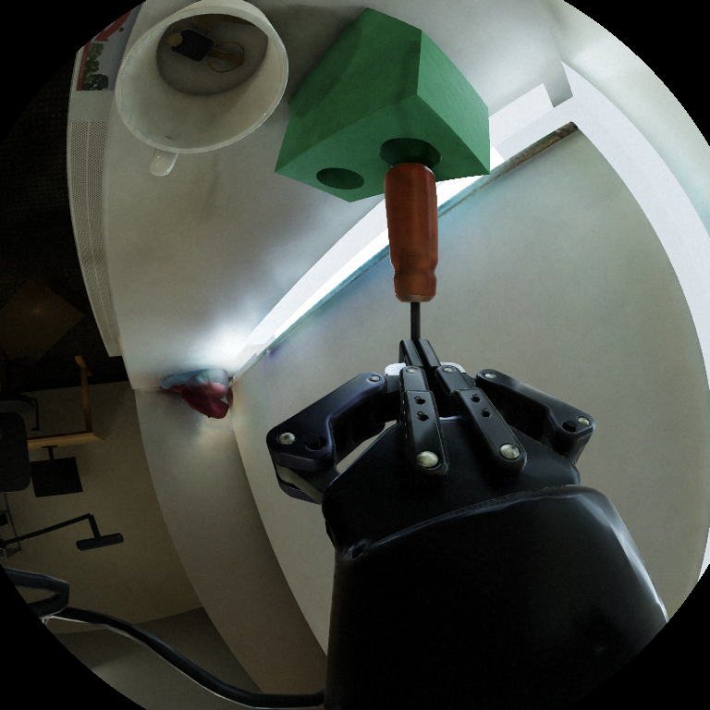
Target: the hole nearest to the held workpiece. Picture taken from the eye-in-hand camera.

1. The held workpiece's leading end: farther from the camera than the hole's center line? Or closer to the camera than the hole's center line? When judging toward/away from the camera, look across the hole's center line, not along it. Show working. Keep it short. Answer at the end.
Leading end at (409, 173), hole at (409, 155)
Gap along the axis ≈ 4.2 mm
Pushed straight in, it lands at (409, 168)
Its miss has a component of 12.6 px farther from the camera
Scale that way ≈ 0.79 px/mm
Offset = 12.6 / 0.79 = 15.9 mm
Answer: farther
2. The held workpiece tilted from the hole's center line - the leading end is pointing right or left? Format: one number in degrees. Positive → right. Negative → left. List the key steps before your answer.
Leading end at (409, 173)
50 mm back along its center line: (413, 243)
If it were straight, that would be at (400, 242)
The difference has a component of 13.1 px right
At about 1.64 px/mm, that's 13.1 / 1.64 = 8.0 mm
Its tail end leans asin(8.0 / 50) = 9° that way, so its leading end points left
Answer: -9
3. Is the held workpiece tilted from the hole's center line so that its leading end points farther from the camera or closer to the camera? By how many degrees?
1° farther
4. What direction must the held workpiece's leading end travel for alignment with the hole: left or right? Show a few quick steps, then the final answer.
Leading end at (409, 173), hole at (409, 155)
Gap along the axis ≈ 4.2 mm
Pushed straight in, it lands at (409, 168)
Its miss has a component of 1.4 px right
Scale that way ≈ 1.6 px/mm
Offset = 1.4 / 1.6 = 0.9 mm
Answer: left
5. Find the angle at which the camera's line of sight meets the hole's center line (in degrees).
56
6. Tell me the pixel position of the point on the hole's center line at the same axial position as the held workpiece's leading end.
(409, 160)
